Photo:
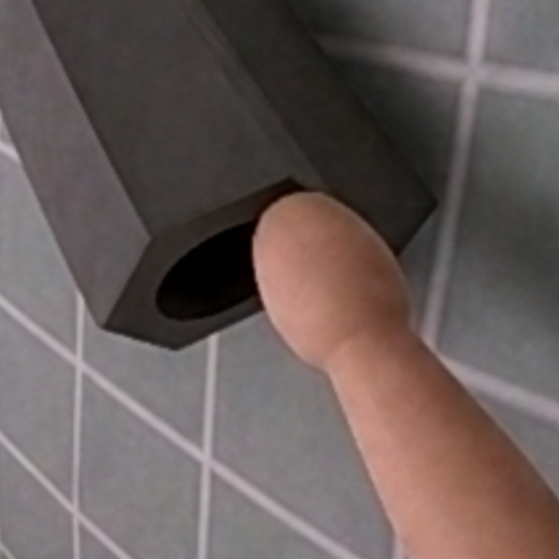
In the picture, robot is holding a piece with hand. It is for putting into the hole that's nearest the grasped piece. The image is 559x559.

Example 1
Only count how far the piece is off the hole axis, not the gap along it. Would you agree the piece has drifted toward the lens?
Yes
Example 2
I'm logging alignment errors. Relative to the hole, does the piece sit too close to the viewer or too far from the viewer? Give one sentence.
It sits too close to the viewer.
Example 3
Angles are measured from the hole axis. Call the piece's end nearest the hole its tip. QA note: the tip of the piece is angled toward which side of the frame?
Right
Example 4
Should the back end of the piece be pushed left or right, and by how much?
Right, 3°
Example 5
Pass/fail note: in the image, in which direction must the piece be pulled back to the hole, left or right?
Left
